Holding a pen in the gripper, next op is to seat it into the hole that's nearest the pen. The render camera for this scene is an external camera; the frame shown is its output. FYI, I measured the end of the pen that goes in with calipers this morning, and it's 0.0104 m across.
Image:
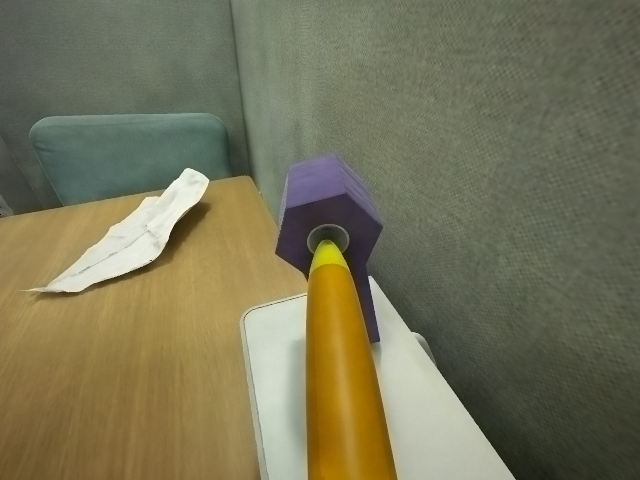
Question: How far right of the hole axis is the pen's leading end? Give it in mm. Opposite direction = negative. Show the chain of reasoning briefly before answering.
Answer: Leading end at (326, 245), hole at (328, 241)
Gap along the axis ≈ 0.9 mm
Pushed straight in, it lands at (326, 243)
Its miss has a component of 2.3 px left
Scale that way ≈ 3.39 px/mm
Offset = 2.3 / 3.39 = 0.7 mm
Answer: -0.7
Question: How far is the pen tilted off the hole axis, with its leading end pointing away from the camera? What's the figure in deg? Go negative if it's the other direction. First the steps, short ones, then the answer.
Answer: If it were straight, the pen would be seen about 37° from end-on
It's seen about 33° from end-on
Its tail end leans 37 - 33 = 4° towards the camera, so its leading end points away from the camera
Answer: 4
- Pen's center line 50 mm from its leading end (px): (349, 431)
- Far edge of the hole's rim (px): (330, 256)
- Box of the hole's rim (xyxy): [309, 225, 347, 256]
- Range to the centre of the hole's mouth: 8.5 cm
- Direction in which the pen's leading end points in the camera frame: [-0.05, -0.53, 0.85]
